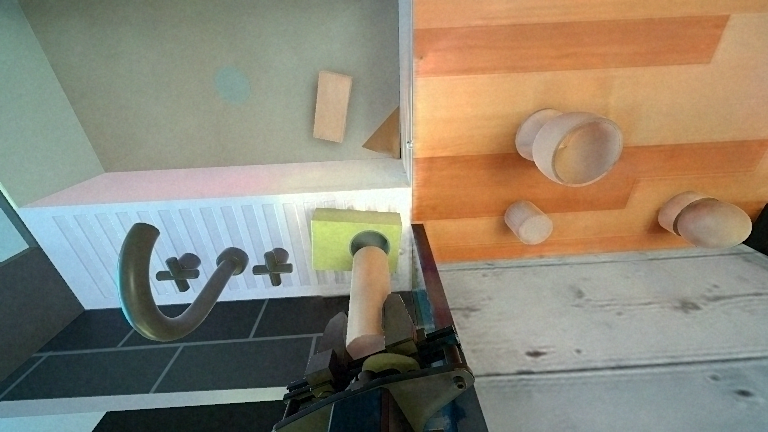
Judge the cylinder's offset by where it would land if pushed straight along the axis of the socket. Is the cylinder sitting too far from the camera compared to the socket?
Yes
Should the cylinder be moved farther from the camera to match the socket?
No
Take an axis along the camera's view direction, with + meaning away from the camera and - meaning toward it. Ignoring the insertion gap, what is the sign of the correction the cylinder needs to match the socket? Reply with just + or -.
-
